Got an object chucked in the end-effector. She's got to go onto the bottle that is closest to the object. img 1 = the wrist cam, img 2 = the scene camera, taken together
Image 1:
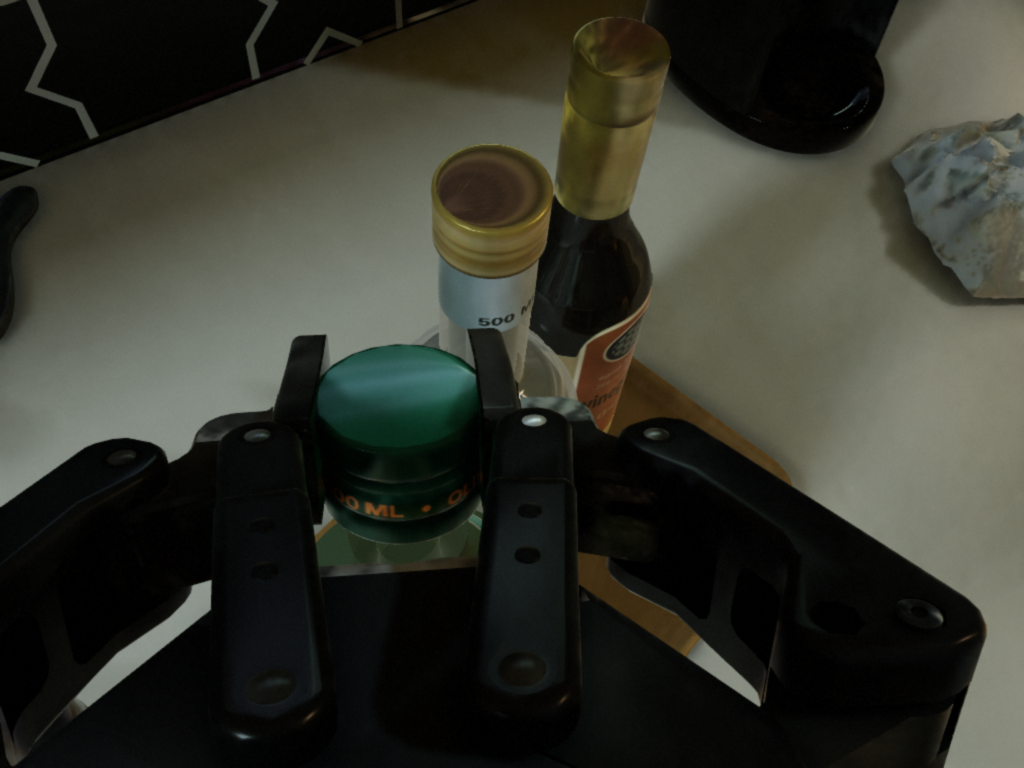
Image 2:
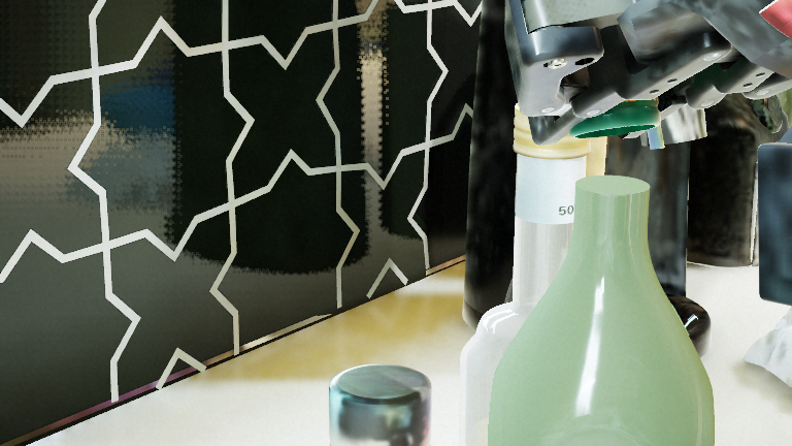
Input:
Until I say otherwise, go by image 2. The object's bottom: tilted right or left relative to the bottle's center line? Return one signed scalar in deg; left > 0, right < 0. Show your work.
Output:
Bottom at (615, 131)
10 mm back along its center line: (611, 102)
If it were straight, that would be at (616, 102)
The difference has a component of 5.3 px left
At about 3.0 px/mm, that's 5.3 / 3.0 = 1.8 mm
Its top leans asin(1.8 / 10) = 10° that way, so its bottom points right
=> -10
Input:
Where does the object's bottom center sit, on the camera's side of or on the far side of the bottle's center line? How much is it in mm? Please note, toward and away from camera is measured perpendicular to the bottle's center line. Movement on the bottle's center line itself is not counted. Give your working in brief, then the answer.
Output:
Image 2: bottom at (615, 131), bottle at (612, 184)
Image 1: bottom at (404, 487), bottle at (408, 524)
Let g be the gap along the axis, d the offset away from image 2's camera, and s the offset to the right in image 2
s ≈ 0.0 mm
In image 2 it looks 18.0 mm out along the axis: 0.97 g + 0.26 d = 18.0
In image 1 it looks 7.1 mm out along the axis: 0.39 g + 0.76 d - 0.52 s = 7.1
Solving: g = 18.6 mm, d = -0.2 mm
=> 0.2 mm to the camera's side
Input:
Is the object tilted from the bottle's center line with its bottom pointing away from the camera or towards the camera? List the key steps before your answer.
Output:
If it were straight, the object would be seen about 77° from end-on
It's seen about 95° from end-on
Its top leans 95 - 77 = 18° away from the camera, so its bottom points towards the camera
=> Towards
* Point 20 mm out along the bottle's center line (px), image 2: (615, 127)
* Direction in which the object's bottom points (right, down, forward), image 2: [0.12, 0.99, -0.05]
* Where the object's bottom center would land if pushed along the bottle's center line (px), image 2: (612, 184)
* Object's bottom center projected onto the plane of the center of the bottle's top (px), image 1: (407, 525)
